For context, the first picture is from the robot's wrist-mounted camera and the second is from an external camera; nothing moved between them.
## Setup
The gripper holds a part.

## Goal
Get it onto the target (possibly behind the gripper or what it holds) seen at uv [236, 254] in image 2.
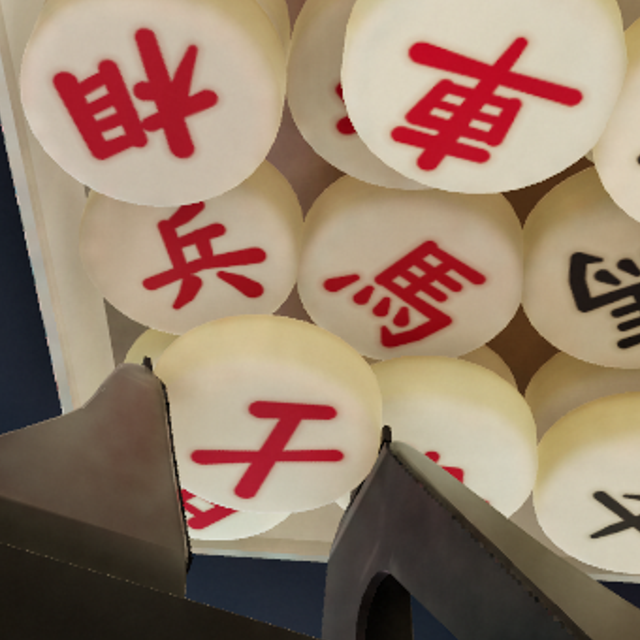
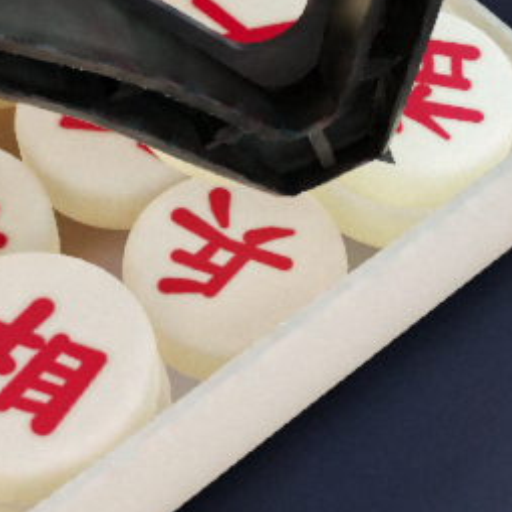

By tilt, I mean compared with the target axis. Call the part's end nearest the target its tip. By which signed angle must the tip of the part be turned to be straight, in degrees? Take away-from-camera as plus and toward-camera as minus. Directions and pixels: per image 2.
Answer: +2°

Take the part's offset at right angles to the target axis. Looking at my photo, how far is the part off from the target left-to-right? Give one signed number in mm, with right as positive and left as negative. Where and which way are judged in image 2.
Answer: +1 mm

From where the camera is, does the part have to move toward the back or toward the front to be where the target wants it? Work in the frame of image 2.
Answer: front
